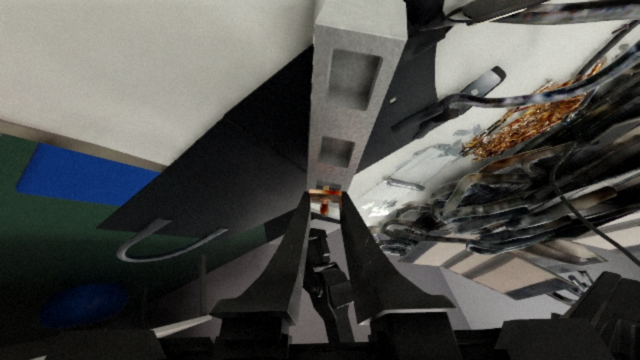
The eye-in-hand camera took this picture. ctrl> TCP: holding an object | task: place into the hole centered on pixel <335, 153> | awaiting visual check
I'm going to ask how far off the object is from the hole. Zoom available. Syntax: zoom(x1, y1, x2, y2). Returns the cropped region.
zoom(260, 90, 400, 230)
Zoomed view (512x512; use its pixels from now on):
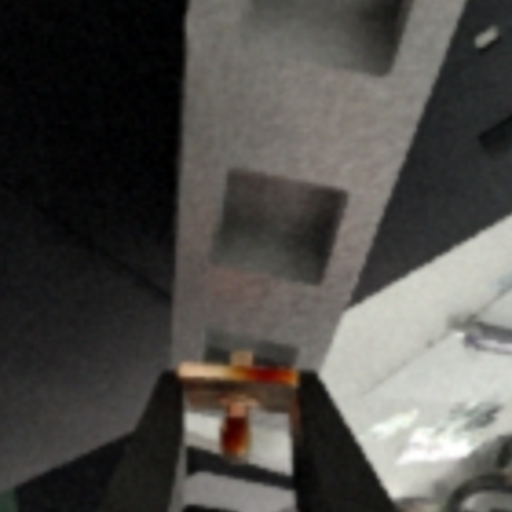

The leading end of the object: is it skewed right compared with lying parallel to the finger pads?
yes

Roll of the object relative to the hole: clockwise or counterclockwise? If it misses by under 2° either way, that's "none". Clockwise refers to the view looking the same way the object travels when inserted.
counterclockwise

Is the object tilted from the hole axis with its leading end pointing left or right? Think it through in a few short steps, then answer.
Leading end at [241, 353]
10 mm back along its center line: [238, 407]
If it were straight, that would be at [231, 401]
The difference has a component of 7.7 px right
At about 5.69 px/mm, that's 7.7 / 5.69 = 1.4 mm
Its tail end leans asin(1.4 / 10) = 8° that way, so its leading end points left
So: left

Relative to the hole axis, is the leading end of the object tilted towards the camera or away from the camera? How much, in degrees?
towards, 15°

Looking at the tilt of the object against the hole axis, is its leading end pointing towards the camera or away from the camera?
towards

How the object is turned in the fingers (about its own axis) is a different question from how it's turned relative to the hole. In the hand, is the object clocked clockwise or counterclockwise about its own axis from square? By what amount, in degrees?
counterclockwise, 5°

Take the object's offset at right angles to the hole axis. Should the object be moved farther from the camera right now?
No

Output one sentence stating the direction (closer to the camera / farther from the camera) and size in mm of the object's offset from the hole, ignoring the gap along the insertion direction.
The object is 18.0 mm farther from the camera.
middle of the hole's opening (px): [274, 230]
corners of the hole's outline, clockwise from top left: [220, 164], [351, 191], [320, 286], [209, 263]
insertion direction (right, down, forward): [0.20, -0.82, 0.53]
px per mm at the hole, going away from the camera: 3.8
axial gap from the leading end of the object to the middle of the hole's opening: 14.7 mm
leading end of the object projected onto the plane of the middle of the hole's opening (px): [256, 289]
